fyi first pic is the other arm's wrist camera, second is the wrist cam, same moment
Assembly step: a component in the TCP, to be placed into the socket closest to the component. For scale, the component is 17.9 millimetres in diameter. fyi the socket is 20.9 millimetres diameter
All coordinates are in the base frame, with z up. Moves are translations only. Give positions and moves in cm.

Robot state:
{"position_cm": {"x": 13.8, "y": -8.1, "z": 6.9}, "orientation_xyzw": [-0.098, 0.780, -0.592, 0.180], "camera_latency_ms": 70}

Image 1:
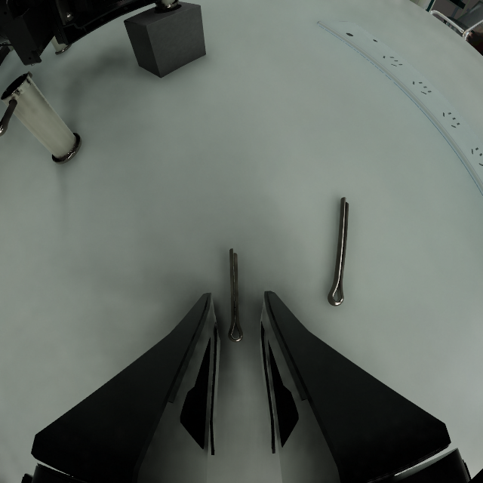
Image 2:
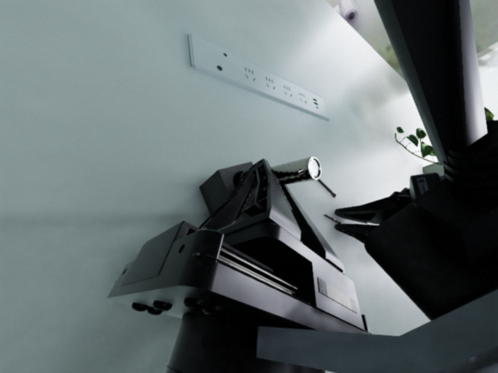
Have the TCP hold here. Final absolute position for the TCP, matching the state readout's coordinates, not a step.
{"x": 13.8, "y": -8.1, "z": 6.9}

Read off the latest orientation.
[-0.098, 0.780, -0.592, 0.180]
